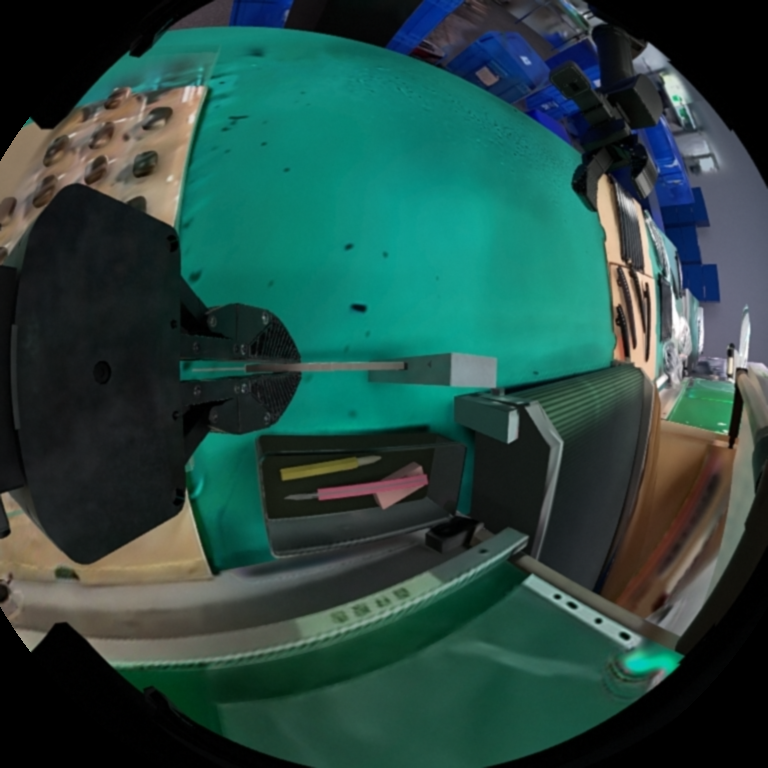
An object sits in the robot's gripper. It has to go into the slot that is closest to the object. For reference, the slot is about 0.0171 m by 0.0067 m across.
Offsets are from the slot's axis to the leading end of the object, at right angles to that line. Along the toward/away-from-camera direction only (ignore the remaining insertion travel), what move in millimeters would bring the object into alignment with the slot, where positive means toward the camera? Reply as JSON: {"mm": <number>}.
{"mm": -2.7}

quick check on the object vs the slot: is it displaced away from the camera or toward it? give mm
toward the camera, 2.7 mm

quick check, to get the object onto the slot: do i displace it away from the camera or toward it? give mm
away from the camera, 2.7 mm

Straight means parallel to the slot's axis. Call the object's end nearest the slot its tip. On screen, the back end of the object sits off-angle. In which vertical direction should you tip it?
Up

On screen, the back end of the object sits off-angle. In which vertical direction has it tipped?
Down

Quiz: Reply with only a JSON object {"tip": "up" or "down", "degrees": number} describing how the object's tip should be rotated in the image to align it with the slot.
{"tip": "down", "degrees": 4}
